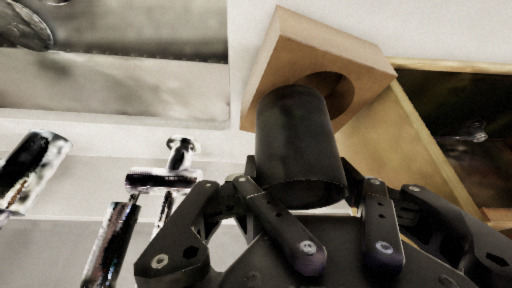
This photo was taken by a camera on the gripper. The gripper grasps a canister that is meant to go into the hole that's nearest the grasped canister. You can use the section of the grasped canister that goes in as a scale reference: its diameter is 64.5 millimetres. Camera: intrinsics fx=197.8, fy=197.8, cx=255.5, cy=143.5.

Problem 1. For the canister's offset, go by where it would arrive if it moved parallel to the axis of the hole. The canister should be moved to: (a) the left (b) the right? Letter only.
b
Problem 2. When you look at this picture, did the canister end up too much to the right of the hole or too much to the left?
left
